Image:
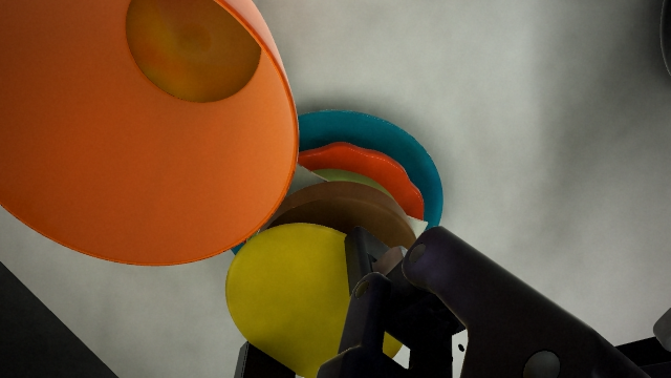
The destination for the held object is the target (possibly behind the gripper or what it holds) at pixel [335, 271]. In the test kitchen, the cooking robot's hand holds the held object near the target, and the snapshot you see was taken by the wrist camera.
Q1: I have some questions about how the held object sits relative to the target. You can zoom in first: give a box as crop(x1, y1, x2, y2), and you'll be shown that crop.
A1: crop(180, 38, 520, 378)
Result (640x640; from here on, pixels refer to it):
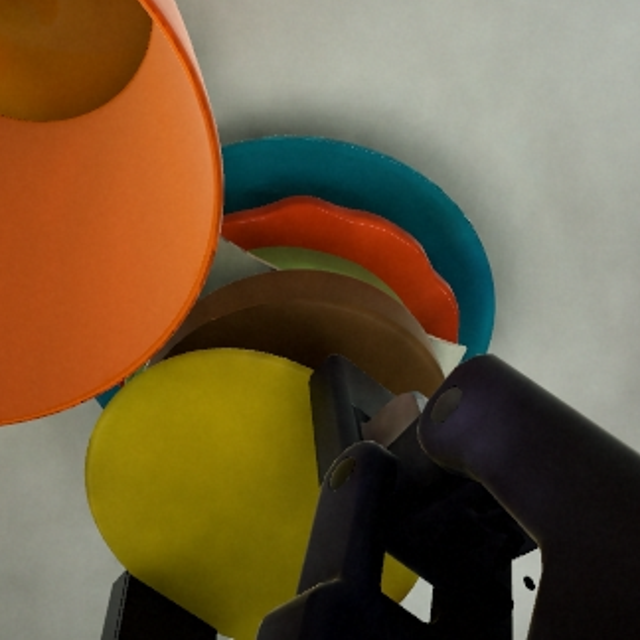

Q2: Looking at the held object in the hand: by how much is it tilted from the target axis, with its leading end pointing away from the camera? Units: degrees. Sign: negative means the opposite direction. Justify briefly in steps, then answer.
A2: If it were straight, the held object would be seen about 47° from end-on
It's seen about 32° from end-on
Its rear end leans 47 - 32 = 15° nearer to the camera, so its leading end points further from the camera
Final answer: 15

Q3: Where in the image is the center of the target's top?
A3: x=293, y=440

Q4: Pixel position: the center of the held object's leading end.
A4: x=256, y=501

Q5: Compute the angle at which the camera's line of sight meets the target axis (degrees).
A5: 44°

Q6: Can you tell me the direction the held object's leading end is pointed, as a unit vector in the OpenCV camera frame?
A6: [-0.05, -0.31, 0.95]

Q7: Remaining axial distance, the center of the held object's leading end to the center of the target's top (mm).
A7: 16.4 mm

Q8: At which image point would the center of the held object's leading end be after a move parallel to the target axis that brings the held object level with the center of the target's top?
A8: x=255, y=441

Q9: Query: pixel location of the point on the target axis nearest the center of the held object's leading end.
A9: x=297, y=500
